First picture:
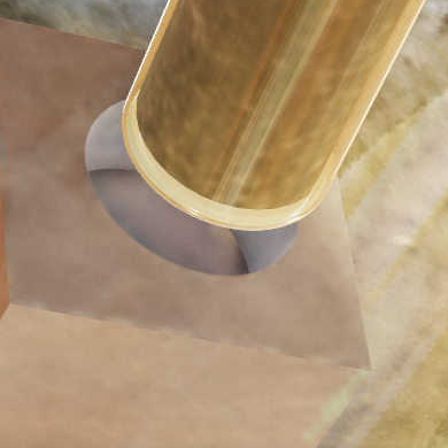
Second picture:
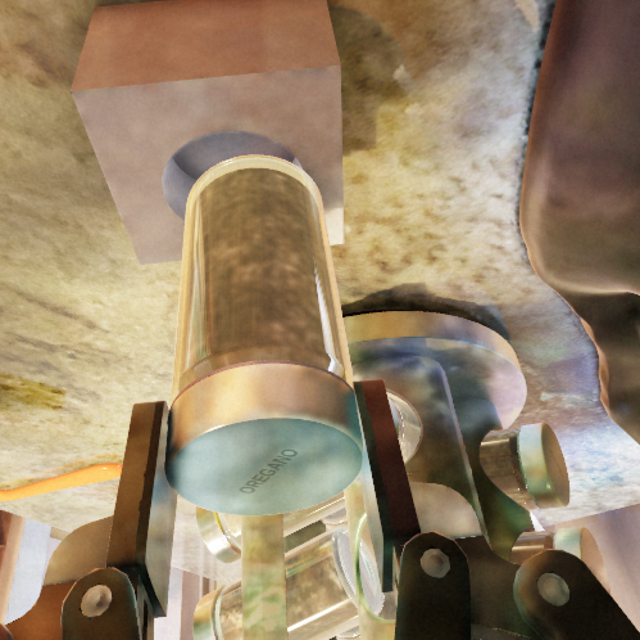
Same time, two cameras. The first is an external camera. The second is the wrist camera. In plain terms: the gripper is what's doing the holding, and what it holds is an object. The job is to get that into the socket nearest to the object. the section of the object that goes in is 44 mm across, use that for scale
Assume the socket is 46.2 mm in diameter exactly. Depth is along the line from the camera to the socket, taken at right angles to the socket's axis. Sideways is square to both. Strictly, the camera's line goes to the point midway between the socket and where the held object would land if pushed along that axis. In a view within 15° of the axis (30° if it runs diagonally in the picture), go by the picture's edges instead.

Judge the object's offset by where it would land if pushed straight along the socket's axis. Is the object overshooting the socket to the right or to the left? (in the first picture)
right
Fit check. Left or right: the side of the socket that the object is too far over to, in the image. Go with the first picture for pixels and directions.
Right
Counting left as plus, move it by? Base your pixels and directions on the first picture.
2 mm
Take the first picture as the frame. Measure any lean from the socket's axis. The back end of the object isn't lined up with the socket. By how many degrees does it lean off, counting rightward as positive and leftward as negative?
-5°
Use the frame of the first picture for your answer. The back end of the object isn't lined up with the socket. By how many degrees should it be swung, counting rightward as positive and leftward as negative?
+5°
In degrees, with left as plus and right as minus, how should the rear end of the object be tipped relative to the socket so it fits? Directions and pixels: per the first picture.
-5°
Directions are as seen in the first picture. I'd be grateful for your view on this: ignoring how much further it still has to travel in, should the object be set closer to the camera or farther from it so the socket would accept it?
closer
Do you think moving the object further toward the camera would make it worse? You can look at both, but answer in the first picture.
No
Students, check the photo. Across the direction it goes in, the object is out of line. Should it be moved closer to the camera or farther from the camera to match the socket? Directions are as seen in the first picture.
Closer
